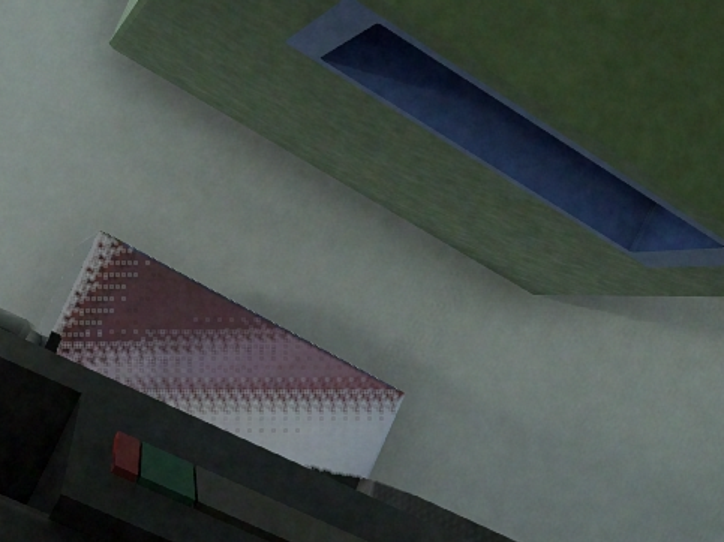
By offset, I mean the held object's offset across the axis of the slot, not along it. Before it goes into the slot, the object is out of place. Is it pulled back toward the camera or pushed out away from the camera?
Pushed out
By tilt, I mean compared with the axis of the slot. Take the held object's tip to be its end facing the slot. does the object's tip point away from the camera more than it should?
yes
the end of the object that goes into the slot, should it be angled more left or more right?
right
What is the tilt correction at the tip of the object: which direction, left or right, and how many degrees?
Right, 2°
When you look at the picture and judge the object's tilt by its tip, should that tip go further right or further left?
The tip should go further right.
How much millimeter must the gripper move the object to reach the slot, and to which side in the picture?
27.1 mm to the right
